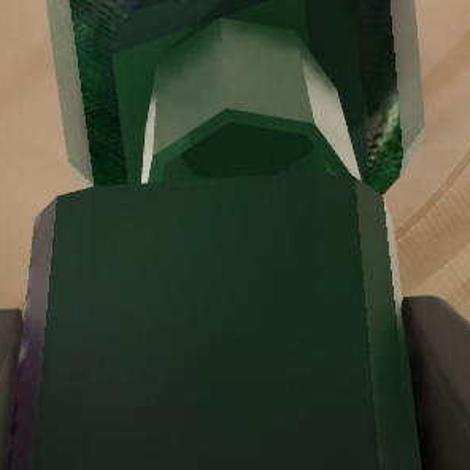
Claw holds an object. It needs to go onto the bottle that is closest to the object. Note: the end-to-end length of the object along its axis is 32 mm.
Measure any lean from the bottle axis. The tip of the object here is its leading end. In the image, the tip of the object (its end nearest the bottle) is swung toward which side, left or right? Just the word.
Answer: right
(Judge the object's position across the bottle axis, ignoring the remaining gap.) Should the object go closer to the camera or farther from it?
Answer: Farther
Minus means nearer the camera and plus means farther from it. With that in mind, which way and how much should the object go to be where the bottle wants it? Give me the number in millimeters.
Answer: +3.9 mm
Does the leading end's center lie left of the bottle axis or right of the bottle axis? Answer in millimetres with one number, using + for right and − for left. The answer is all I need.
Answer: -3.5
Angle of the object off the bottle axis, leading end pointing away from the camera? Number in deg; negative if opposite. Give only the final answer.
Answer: -14
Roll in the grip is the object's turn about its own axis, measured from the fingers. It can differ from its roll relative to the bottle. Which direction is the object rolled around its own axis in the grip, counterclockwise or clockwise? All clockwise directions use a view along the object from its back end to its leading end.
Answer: counterclockwise
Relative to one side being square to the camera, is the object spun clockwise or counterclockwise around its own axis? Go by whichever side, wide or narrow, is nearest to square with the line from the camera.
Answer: counterclockwise
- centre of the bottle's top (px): (250, 215)
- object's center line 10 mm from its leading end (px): (220, 404)
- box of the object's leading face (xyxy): [20, 166, 402, 444]
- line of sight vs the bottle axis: 26 degrees
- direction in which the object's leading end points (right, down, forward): [0.02, -0.44, 0.90]
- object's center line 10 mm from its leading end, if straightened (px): (221, 379)
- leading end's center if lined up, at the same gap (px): (262, 352)
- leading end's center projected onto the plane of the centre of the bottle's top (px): (214, 182)
